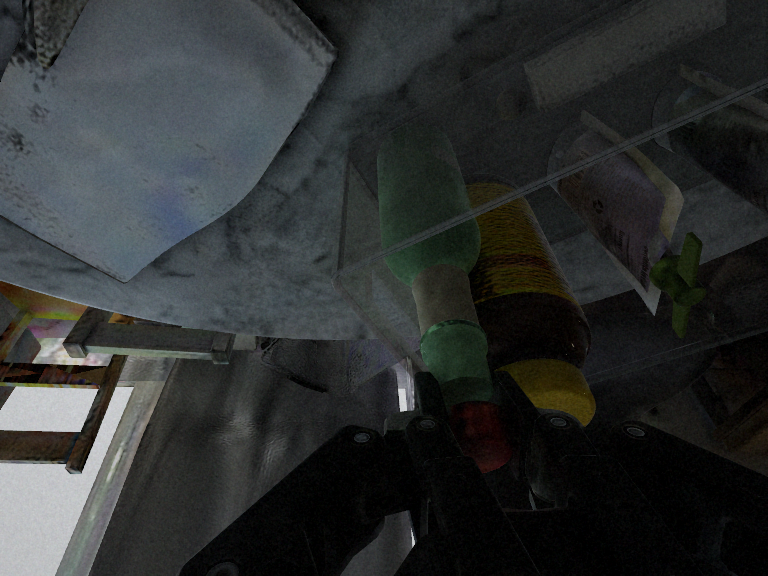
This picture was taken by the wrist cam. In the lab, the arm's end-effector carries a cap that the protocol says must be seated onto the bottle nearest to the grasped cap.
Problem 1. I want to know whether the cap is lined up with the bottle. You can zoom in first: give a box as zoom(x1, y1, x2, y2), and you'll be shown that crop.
zoom(420, 370, 550, 500)
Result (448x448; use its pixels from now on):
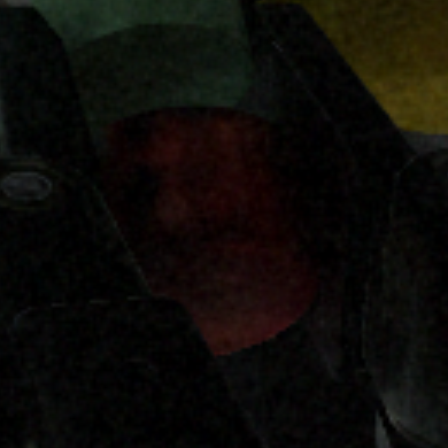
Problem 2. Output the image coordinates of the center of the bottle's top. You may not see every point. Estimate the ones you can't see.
(149, 85)
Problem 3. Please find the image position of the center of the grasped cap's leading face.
(170, 175)
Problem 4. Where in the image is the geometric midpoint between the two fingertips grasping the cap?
(134, 81)
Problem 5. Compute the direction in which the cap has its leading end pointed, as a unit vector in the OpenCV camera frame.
[-0.05, -0.65, 0.76]
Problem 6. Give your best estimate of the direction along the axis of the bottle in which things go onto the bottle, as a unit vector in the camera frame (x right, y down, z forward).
[-0.04, -0.68, 0.73]
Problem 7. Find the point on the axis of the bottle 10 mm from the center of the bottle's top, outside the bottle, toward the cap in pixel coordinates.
(167, 172)
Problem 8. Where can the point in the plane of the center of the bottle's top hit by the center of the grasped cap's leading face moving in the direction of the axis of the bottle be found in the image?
(151, 84)
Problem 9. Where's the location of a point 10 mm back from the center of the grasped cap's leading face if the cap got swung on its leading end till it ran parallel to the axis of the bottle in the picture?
(190, 271)
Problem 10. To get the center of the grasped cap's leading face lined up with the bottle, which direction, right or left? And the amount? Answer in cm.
0.02 cm left
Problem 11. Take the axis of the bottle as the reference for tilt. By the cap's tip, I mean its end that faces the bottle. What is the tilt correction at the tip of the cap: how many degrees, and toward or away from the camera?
2° toward the camera
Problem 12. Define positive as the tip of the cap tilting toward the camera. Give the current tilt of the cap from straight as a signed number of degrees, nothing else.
-2
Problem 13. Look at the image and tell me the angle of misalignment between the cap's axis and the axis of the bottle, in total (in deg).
2
